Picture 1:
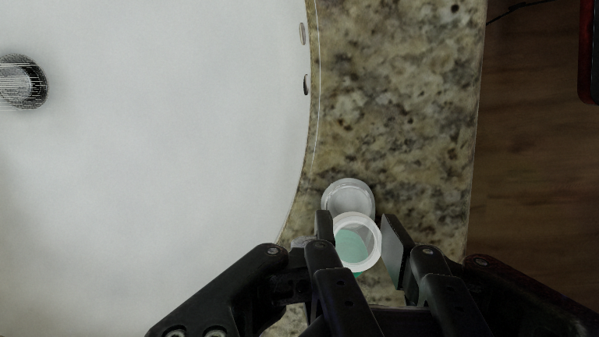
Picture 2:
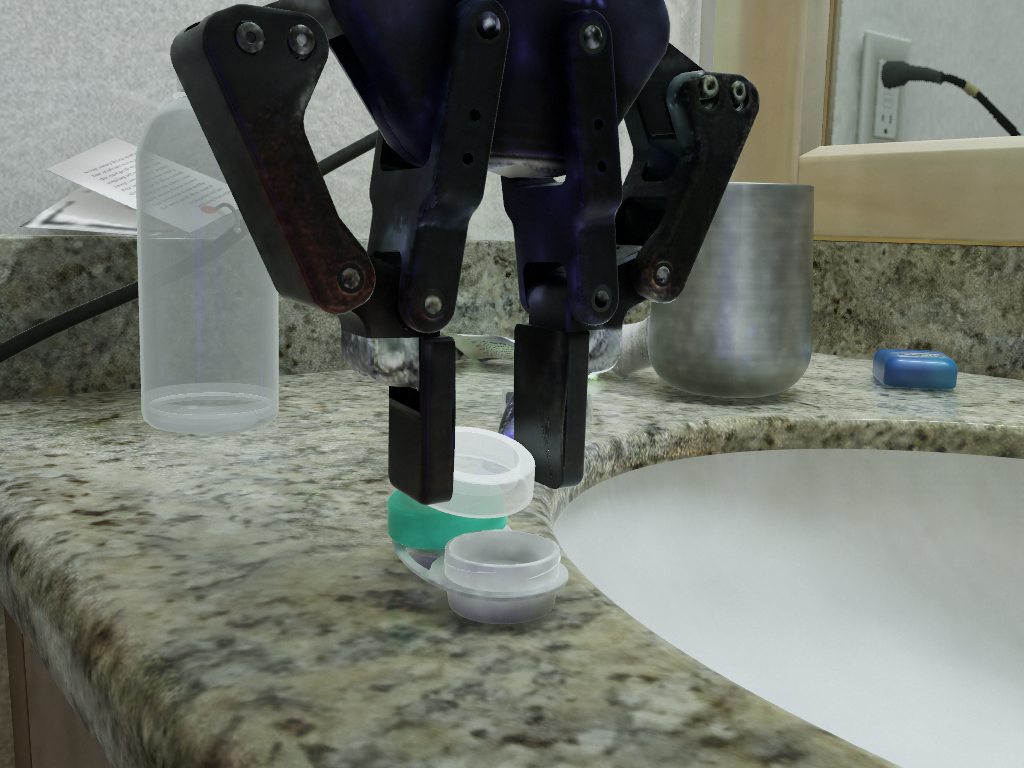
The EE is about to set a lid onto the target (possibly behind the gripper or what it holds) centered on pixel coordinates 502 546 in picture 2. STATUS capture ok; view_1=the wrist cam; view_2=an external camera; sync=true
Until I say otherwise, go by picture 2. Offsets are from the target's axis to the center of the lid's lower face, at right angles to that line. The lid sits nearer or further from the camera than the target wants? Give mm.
Further, 11.8 mm.
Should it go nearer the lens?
Yes
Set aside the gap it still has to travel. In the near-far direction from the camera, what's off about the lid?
It's too far from the camera.
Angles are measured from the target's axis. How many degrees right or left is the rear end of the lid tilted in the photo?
8° right.
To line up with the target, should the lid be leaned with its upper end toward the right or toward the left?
Its upper end should be leaned toward the left.
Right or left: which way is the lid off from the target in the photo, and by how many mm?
Left, 8.2 mm
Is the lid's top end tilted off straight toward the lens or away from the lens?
Toward the lens, 13 degrees.
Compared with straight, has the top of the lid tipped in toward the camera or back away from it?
It has tipped 13 degrees in toward the camera.
